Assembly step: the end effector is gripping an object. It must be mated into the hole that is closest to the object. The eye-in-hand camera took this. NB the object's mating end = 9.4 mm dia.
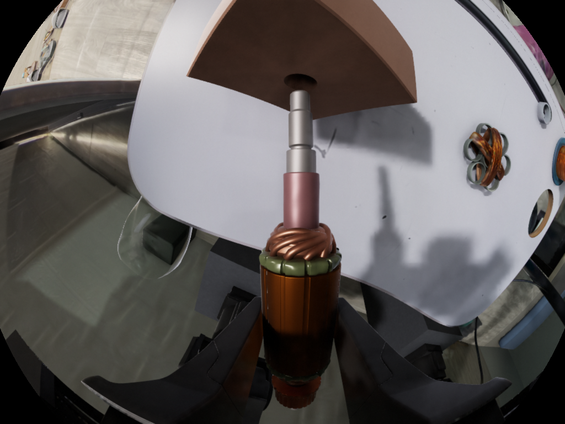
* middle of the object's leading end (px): (299, 93)
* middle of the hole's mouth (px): (300, 82)
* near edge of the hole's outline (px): (301, 74)
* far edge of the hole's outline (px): (299, 90)
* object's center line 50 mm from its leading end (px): (301, 218)
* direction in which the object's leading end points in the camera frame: [0.00, -1.00, -0.10]
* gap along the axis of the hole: 8 mm
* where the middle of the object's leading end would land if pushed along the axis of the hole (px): (302, 77)
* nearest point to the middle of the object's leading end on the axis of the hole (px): (298, 98)

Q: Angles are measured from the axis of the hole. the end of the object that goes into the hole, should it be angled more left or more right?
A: right

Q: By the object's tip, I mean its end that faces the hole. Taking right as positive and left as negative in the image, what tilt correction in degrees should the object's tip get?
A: 9°

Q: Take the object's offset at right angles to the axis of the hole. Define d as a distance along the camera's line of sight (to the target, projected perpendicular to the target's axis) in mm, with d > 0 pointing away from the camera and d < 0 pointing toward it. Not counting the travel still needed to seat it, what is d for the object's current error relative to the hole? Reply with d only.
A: -5

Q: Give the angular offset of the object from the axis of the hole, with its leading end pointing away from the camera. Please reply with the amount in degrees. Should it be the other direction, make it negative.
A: -1
